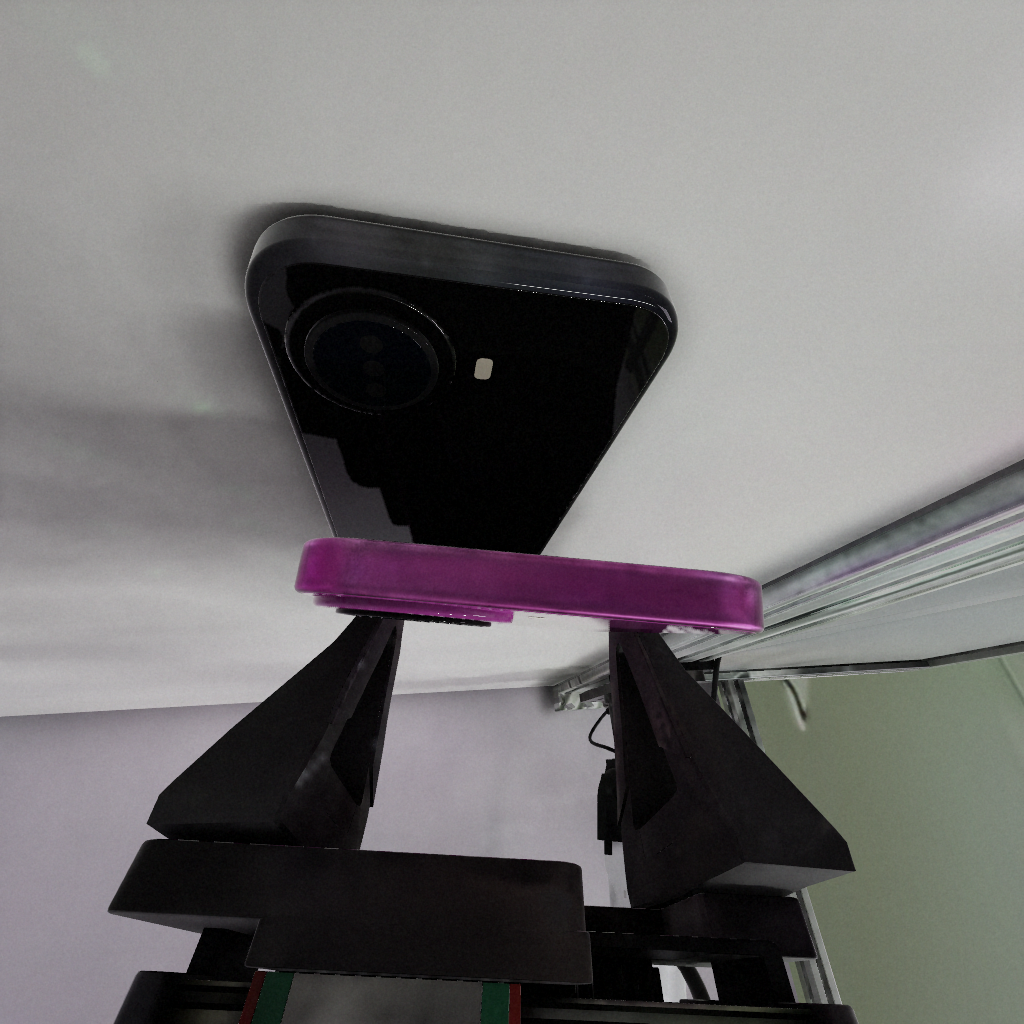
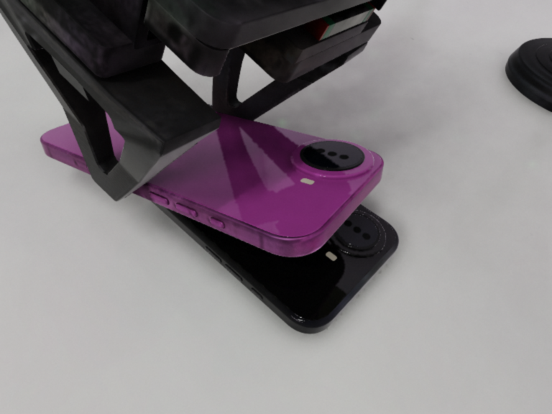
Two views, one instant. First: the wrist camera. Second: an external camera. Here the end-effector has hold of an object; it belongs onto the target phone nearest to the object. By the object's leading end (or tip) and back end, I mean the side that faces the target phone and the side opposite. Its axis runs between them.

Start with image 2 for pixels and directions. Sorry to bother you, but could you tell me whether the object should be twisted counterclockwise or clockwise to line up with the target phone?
Clockwise
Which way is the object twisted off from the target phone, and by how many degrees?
Counterclockwise, 8°
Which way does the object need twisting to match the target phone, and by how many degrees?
Clockwise, 8°
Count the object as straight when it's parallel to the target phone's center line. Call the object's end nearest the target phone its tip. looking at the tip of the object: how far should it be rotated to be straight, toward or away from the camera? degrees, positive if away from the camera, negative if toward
+15°
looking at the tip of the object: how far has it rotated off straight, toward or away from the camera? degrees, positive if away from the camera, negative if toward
-15°
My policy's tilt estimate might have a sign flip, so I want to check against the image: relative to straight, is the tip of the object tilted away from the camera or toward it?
The tip is tilted toward the camera.
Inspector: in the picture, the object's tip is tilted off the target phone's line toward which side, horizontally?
Right
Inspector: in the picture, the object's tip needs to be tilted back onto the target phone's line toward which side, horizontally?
Left
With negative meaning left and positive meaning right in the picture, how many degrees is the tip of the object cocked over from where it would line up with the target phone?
5°
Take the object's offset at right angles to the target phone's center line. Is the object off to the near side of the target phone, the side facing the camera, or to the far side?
near
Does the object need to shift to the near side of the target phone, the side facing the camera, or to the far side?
far
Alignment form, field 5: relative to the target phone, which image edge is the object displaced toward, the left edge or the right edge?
Left edge
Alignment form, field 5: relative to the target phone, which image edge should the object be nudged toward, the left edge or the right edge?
Right edge
